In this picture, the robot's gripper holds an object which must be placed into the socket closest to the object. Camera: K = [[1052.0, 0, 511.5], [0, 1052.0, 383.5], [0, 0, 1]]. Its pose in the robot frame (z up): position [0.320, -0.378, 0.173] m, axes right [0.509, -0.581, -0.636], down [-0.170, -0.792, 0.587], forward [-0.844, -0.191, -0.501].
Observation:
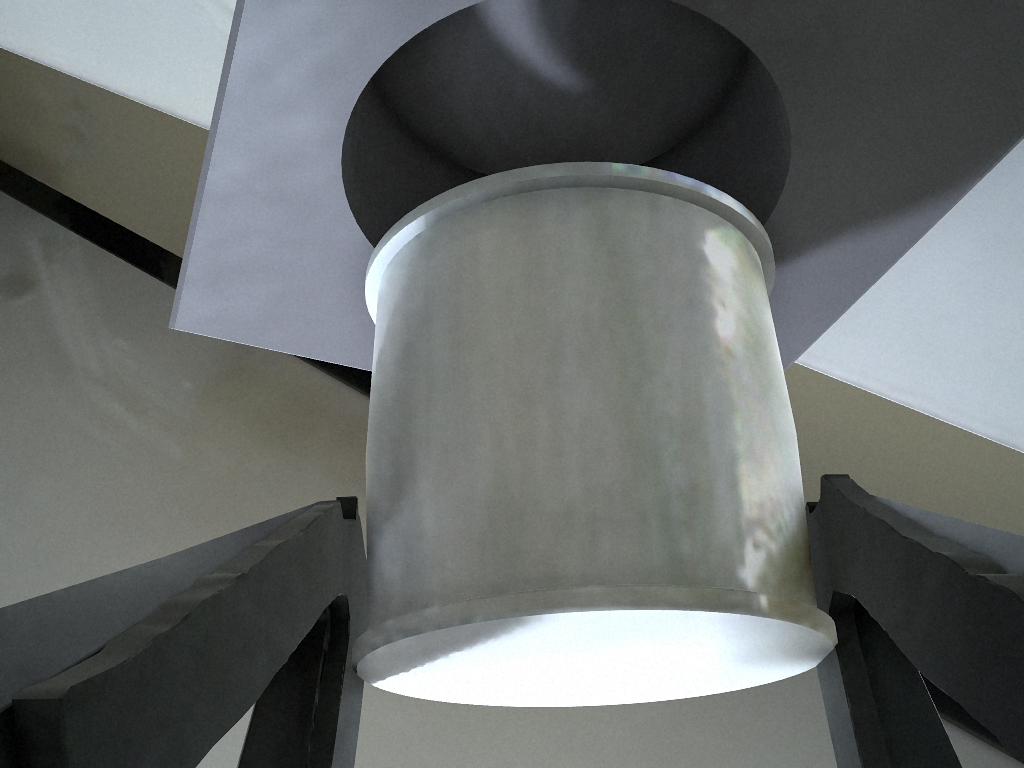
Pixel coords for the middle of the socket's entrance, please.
(565, 182)
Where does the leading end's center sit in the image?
(568, 285)
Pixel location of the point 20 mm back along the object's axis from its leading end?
(577, 437)
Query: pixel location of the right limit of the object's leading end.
(771, 271)
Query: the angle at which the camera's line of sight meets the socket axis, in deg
44
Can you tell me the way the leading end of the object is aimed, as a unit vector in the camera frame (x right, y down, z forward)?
[-0.03, -0.90, 0.44]
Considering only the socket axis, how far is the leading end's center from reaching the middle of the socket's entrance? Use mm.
9.0 mm
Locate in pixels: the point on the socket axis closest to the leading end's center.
(568, 237)
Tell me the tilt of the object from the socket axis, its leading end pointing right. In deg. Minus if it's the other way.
0
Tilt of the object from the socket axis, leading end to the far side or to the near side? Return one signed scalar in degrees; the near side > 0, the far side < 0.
+9
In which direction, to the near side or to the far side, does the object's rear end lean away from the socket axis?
Far side
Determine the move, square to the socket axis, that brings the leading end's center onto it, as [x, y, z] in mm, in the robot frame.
[6.4, 5.3, 0.8]
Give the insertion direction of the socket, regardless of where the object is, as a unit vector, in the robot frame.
[-0.36, 0.54, -0.76]
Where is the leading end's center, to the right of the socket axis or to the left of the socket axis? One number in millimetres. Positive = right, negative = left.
-0.4
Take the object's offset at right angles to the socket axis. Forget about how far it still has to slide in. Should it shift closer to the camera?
Yes
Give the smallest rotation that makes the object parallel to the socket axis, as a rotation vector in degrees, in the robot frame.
[-5, 5, 6]
